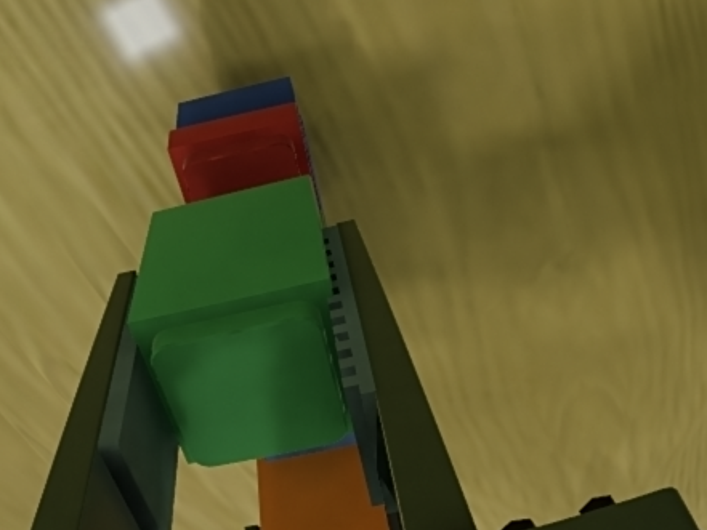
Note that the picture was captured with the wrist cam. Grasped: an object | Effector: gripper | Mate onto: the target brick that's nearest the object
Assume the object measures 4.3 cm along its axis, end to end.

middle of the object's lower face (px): (250, 261)
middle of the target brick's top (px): (248, 200)
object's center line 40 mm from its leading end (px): (252, 386)
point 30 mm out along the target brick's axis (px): (253, 278)
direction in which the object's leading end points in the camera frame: [-0.01, -0.44, 0.90]
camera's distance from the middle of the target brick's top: 18.5 cm
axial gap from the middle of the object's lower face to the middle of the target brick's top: 30 mm
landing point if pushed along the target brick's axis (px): (245, 183)
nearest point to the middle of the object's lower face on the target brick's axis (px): (253, 279)

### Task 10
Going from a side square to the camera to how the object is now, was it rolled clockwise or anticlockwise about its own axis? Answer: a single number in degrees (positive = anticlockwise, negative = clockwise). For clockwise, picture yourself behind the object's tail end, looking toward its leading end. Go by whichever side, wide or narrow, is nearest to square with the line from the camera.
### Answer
14

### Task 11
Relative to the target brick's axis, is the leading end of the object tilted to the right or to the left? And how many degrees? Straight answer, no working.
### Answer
right, 1 degree

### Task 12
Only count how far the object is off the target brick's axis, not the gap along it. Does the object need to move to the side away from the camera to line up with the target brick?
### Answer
Yes

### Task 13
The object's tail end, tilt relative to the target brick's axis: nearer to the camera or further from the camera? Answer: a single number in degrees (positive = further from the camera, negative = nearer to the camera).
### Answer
-7

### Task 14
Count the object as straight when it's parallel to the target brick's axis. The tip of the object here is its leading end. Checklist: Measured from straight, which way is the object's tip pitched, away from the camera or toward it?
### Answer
The tip is pitched 7° away from the camera.

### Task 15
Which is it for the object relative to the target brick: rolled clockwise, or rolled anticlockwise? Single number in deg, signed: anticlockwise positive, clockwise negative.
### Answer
1

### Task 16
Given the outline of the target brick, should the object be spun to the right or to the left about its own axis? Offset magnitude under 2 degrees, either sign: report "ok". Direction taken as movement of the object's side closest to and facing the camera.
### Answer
ok
